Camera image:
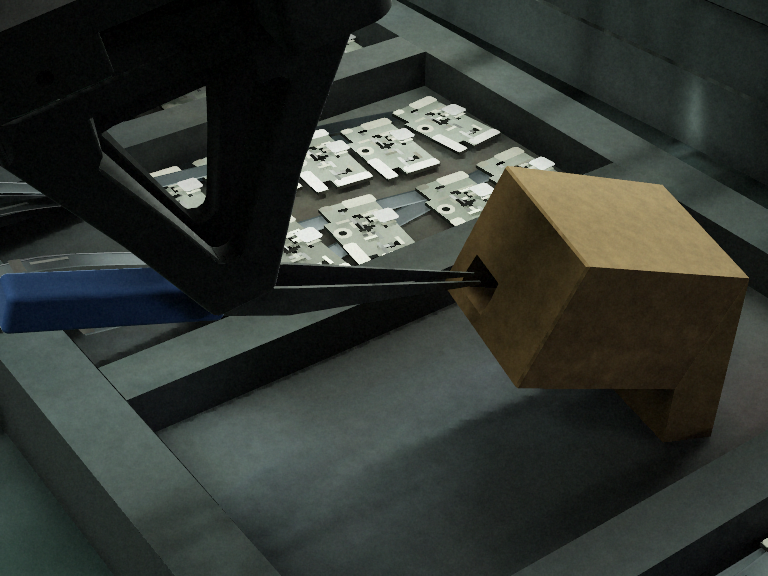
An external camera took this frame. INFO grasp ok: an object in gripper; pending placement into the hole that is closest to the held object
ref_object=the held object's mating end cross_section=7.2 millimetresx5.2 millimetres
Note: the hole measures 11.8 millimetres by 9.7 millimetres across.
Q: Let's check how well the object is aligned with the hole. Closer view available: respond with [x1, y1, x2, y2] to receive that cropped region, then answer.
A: [380, 210, 540, 370]
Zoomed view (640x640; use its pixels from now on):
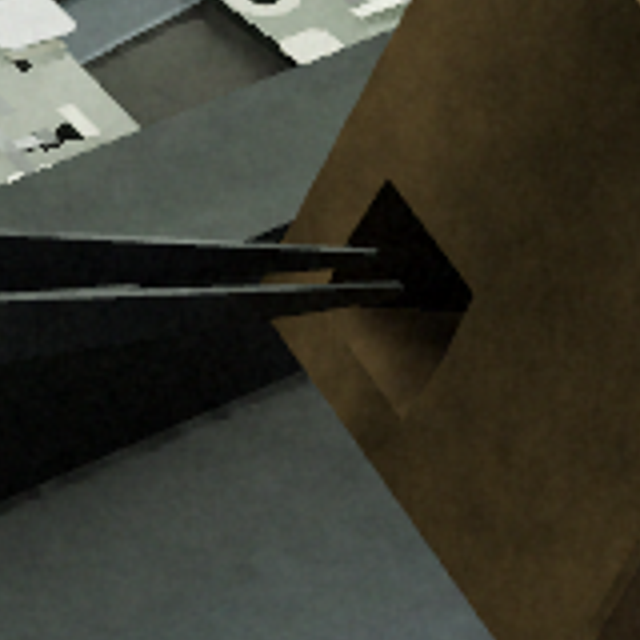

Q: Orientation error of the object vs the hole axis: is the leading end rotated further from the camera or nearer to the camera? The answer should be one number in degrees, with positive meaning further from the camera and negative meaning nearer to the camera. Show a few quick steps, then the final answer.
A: Leading end at (387, 274)
20 mm back along its center line: (97, 289)
If it were straight, that would be at (111, 256)
The difference has a component of 14.3 px further from the camera
At about 10.23 px/mm, that's 14.3 / 10.23 = 1.4 mm
Its back end leans asin(1.4 / 20) = 4° that way, so its leading end points nearer to the camera
Final answer: -4

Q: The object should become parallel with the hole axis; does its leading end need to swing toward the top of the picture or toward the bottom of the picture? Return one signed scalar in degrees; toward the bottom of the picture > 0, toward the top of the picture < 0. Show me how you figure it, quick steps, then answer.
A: Leading end at (387, 274)
20 mm back along its center line: (97, 289)
If it were straight, that would be at (111, 256)
The difference has a component of 33.0 px toward the bottom of the picture
At about 17.58 px/mm, that's 33.0 / 17.58 = 1.9 mm
Its back end leans asin(1.9 / 20) = 5° that way, so its leading end points toward the top of the picture
Final answer: 5

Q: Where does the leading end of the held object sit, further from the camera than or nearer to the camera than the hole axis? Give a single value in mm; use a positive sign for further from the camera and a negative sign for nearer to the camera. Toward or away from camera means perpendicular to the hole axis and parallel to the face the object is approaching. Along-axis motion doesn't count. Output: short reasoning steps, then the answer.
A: Leading end at (387, 274), hole at (395, 298)
Gap along the axis ≈ 1.1 mm
Pushed straight in, it lands at (402, 275)
Its miss has a component of 6.2 px nearer to the camera
Scale that way ≈ 10.6 px/mm
Offset = 6.2 / 10.6 = 0.6 mm
Final answer: -0.6
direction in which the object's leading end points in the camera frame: [0.86, -0.05, 0.51]
